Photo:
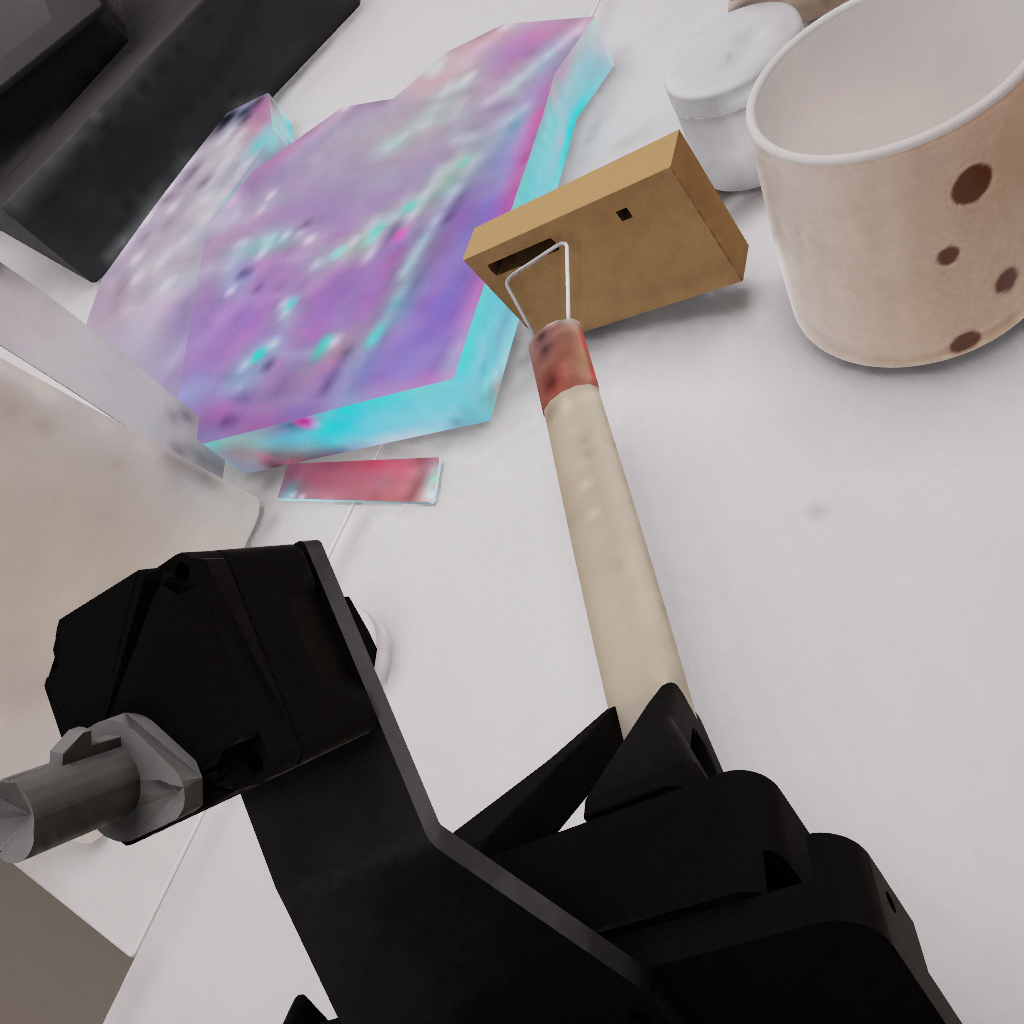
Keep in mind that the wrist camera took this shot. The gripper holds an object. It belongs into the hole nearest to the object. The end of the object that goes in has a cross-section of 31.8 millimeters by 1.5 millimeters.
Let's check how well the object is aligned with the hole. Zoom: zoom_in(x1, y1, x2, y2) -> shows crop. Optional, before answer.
zoom_in(370, 140, 720, 490)
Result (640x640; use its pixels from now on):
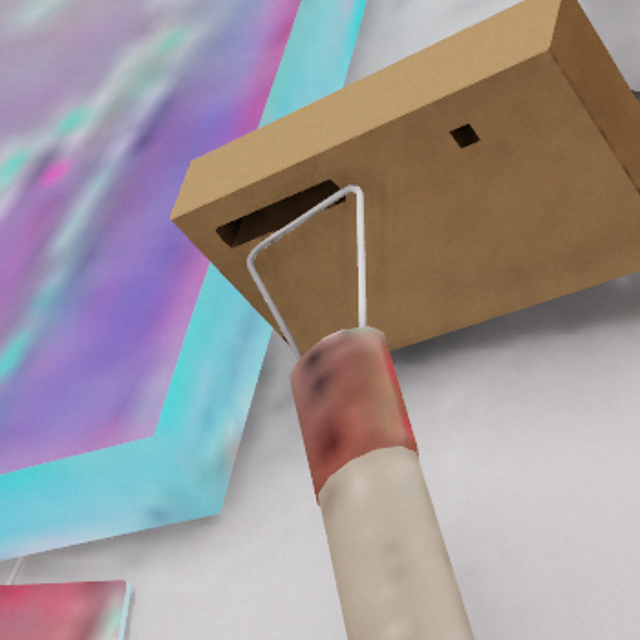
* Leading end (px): (300, 217)
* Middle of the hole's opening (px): (278, 215)
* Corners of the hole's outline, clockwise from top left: (212, 229), (331, 178), (349, 199), (230, 249)
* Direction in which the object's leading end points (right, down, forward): [-0.13, -0.77, 0.62]
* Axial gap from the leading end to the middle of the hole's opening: 6.2 mm
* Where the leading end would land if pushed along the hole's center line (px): (307, 198)
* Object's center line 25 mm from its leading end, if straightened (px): (274, 298)

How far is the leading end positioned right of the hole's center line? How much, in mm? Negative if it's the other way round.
5.1

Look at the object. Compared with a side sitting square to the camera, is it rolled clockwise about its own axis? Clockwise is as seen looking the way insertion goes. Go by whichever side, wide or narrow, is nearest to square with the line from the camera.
No

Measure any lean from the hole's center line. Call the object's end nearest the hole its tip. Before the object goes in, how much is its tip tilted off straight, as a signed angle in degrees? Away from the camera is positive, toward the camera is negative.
+17°

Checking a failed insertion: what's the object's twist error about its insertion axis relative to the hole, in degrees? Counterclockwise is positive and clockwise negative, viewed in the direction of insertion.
-4°

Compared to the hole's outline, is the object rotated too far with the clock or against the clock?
with

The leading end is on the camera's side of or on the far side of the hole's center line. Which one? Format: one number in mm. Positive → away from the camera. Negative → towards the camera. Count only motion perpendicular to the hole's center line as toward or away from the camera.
-8.3

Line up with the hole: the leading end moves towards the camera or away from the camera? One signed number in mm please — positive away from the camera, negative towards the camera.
8.3

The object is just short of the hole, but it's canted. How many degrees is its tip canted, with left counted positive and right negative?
+18°

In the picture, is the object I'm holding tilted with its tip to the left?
Yes
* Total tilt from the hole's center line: 25°
